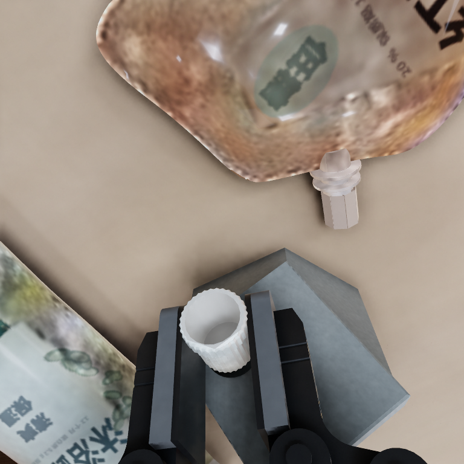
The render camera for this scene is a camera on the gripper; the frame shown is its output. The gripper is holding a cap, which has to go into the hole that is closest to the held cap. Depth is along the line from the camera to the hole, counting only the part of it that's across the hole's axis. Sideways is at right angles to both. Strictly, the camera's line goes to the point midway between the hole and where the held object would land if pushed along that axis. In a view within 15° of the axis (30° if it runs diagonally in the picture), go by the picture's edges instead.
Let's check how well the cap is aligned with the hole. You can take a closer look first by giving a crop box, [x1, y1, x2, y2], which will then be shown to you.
[170, 310, 300, 440]
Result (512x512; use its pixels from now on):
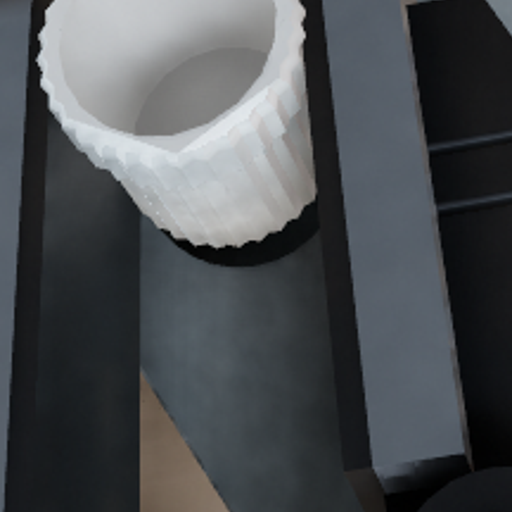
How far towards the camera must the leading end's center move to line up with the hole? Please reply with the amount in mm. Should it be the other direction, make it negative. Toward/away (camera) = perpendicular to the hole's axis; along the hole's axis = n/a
-5
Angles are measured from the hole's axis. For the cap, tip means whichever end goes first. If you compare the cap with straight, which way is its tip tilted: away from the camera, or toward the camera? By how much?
Toward the camera, 6.7 degrees
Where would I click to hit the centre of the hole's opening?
(241, 157)
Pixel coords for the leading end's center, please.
(231, 144)
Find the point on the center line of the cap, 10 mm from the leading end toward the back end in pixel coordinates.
(197, 83)
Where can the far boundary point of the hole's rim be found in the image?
(189, 71)
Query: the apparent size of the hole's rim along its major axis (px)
216
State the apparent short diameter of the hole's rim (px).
204
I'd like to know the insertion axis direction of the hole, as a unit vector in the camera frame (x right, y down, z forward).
[0.18, 0.52, 0.84]
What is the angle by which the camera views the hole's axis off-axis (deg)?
20.4
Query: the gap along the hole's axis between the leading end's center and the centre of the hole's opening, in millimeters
16
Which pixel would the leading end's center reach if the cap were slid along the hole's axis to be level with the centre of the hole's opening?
(268, 206)
